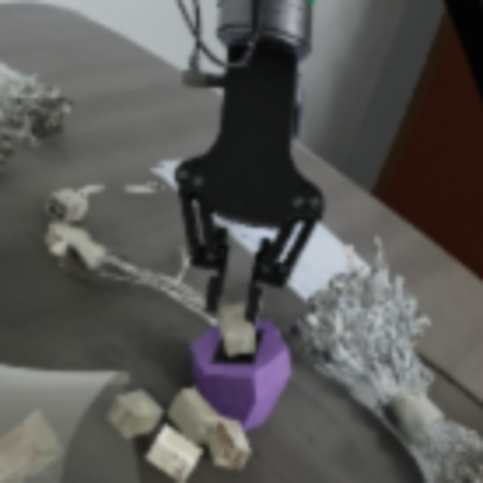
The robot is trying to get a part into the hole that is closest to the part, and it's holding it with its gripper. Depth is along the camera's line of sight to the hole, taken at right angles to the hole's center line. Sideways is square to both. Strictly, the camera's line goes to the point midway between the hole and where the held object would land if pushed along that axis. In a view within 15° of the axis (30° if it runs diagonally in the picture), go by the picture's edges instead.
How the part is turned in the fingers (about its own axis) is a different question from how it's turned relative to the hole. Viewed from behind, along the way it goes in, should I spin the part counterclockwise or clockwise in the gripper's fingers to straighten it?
clockwise
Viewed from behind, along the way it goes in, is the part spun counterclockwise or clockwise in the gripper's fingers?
counterclockwise
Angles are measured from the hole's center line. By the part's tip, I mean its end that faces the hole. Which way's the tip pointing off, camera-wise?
Away from the camera.
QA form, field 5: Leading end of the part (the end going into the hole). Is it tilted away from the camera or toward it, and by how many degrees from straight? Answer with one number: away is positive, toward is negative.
14°
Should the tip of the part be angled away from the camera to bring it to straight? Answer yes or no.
no
